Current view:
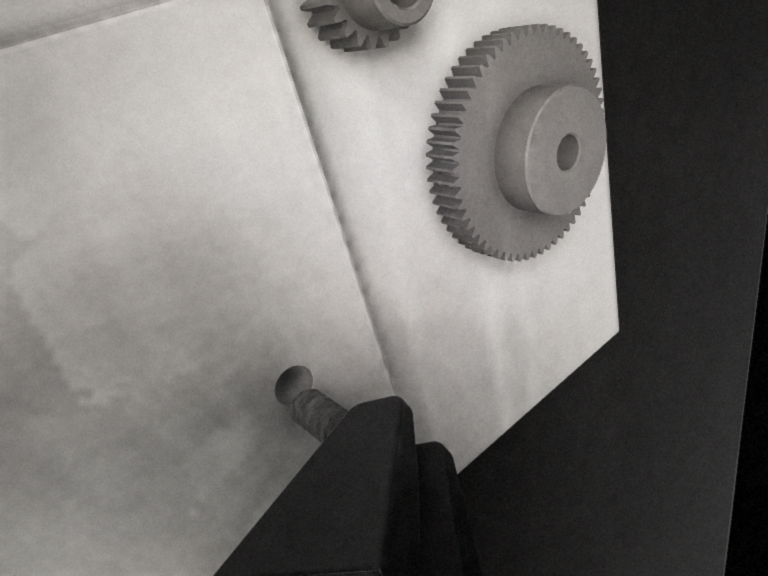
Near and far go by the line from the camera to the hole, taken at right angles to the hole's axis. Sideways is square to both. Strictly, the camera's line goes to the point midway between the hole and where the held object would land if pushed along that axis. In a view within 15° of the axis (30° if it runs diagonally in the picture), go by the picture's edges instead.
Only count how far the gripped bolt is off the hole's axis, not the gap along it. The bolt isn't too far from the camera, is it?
Yes, it is.
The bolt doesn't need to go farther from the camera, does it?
No, it doesn't.
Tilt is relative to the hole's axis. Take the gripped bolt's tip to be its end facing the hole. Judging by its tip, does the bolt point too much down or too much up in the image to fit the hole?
down
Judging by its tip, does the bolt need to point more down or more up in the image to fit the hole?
up
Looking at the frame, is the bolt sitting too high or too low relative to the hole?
Too low
